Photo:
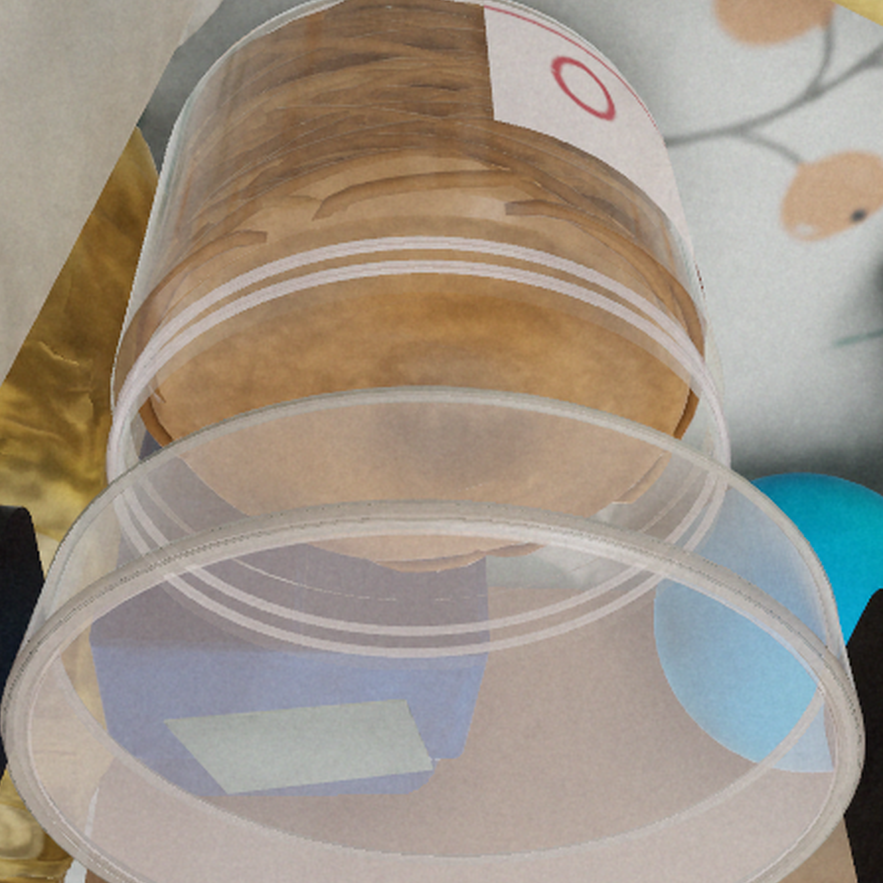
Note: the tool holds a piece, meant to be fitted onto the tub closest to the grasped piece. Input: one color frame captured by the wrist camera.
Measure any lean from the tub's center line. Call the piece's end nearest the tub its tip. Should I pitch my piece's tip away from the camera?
No.
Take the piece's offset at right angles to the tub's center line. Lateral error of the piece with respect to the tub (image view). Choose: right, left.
Right
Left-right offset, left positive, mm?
-1.8 mm
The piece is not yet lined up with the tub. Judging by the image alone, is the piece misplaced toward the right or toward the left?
Toward the right
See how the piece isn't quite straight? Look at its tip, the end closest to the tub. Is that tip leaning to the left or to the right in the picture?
Right
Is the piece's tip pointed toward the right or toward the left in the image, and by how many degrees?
Toward the right, 4°
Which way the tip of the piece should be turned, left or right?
It should be turned to the left.
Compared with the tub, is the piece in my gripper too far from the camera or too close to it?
It's too close to the camera.
